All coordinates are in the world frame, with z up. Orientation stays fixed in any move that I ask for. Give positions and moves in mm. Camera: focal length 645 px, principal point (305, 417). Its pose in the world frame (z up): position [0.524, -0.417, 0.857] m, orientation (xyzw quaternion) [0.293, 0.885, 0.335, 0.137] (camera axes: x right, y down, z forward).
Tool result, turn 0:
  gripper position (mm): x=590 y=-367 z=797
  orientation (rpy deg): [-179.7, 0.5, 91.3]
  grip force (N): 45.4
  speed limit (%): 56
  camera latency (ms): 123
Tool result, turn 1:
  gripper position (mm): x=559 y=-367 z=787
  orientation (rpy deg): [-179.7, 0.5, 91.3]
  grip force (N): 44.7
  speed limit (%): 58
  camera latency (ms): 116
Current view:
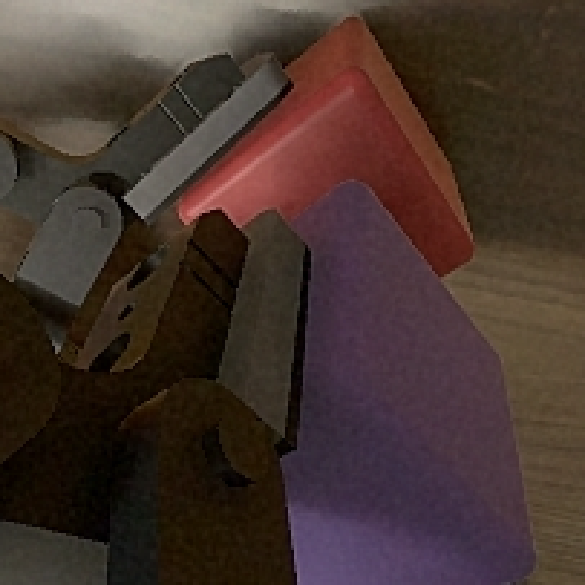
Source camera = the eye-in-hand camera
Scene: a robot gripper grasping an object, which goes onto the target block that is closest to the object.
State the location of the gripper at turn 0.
x=590 y=-367 z=797

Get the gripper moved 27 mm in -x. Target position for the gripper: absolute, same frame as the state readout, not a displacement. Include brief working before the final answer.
Now at x=559 y=-367 z=787
Move by x=-27 y=0 z=0
x: 559 - 27 = 532
y: -367 + 0 = -367
z: 787 + 0 = 787
Answer: x=532 y=-367 z=787
